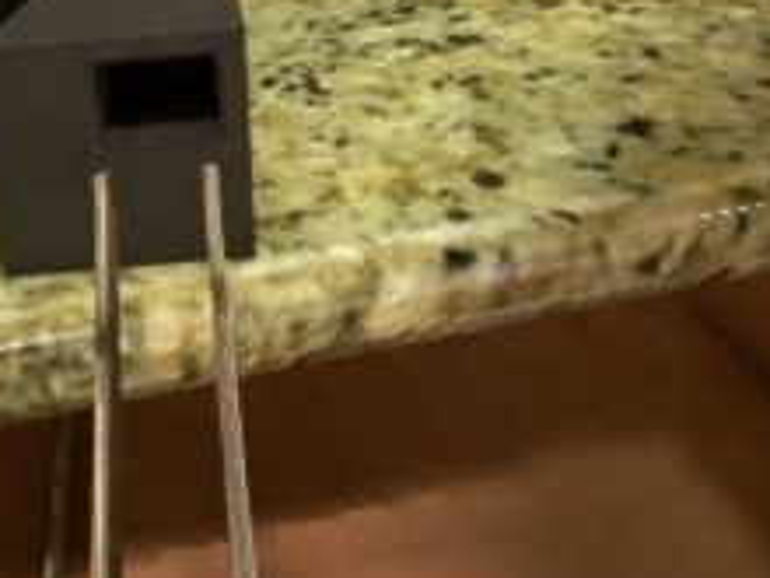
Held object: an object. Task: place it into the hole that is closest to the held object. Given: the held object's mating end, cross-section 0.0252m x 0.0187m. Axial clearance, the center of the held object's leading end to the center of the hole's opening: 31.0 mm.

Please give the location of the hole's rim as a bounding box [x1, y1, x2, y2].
[92, 53, 222, 148]

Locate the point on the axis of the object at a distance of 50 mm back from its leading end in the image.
(167, 401)

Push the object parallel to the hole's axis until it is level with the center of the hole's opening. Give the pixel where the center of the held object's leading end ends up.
(156, 127)

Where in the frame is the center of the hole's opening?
(159, 102)

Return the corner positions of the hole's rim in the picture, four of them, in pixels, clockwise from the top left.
(92, 63), (217, 53), (222, 138), (103, 148)

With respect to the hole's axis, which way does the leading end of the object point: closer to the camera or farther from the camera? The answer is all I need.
closer

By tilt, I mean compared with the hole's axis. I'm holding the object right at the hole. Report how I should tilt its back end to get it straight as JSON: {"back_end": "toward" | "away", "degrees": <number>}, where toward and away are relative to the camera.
{"back_end": "toward", "degrees": 14}

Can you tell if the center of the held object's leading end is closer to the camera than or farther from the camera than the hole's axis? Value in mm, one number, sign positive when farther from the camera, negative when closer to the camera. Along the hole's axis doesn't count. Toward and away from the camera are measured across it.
6.5

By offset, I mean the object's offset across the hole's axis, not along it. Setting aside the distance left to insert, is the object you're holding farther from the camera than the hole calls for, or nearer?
Farther

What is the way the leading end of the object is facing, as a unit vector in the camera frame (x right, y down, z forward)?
[-0.06, -0.70, 0.71]

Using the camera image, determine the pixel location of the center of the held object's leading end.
(159, 195)
